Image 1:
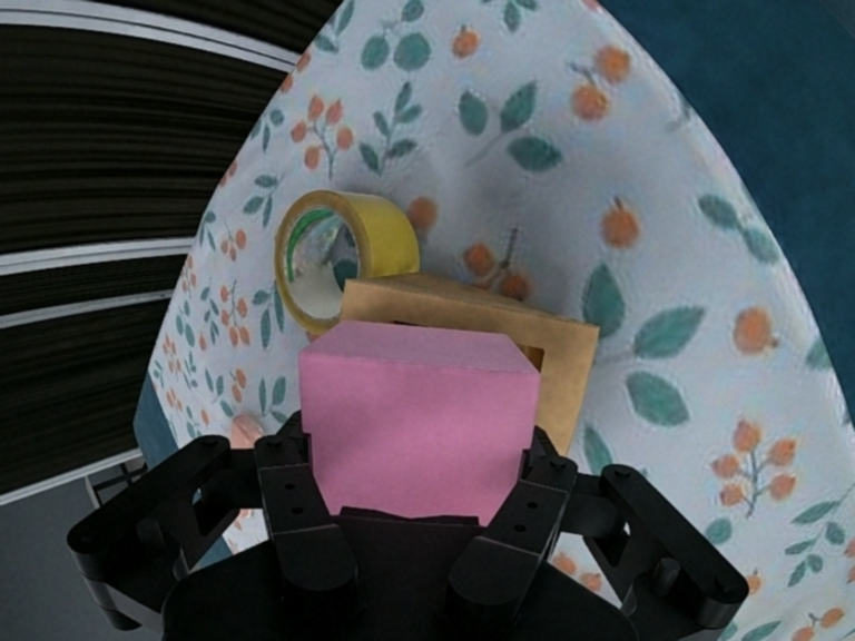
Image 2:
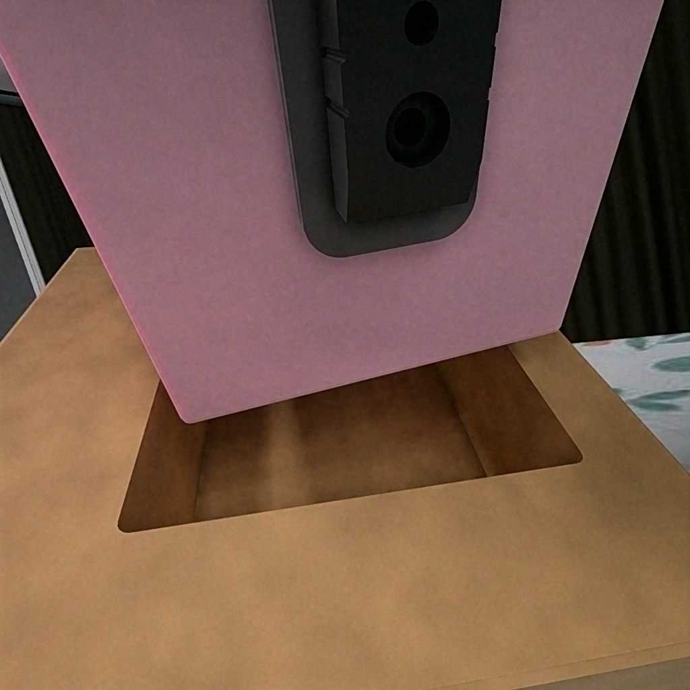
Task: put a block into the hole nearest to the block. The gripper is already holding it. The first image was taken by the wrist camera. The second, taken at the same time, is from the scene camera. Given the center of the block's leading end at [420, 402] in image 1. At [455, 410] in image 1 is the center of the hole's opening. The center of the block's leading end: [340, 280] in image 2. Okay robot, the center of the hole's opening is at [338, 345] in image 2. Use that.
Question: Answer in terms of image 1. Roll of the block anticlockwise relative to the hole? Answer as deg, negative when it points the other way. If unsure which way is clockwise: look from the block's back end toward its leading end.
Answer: +5.8

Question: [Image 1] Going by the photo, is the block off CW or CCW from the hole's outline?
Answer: It's off 5.8° CCW.

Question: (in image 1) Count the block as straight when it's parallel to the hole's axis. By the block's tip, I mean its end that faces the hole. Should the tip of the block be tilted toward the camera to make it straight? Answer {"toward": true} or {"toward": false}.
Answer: {"toward": false}

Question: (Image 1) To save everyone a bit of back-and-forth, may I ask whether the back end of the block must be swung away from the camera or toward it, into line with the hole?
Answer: Toward

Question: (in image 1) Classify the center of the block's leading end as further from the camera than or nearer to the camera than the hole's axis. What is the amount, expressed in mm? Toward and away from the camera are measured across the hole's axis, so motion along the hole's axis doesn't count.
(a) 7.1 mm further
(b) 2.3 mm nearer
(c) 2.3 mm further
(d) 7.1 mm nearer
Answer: d

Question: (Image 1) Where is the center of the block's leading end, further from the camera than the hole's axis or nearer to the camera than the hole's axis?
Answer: nearer
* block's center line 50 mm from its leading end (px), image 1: [415, 458]
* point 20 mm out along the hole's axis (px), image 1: [458, 425]
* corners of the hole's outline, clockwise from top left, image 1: [389, 319], [548, 348], [512, 487], [366, 464]
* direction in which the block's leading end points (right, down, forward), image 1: [0.02, -0.18, 0.98]
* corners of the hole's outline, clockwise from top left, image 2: [190, 274], [444, 256], [596, 469], [114, 533]
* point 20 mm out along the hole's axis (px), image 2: [337, 260]
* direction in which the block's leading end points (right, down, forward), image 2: [0.08, 0.78, 0.62]
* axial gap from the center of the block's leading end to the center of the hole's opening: 6.1 mm
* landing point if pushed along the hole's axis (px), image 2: [340, 302]
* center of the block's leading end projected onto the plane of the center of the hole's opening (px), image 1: [420, 398]

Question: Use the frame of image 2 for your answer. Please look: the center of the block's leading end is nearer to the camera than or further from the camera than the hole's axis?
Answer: further

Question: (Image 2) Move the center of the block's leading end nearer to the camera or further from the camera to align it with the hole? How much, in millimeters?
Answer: nearer, 17.0 mm
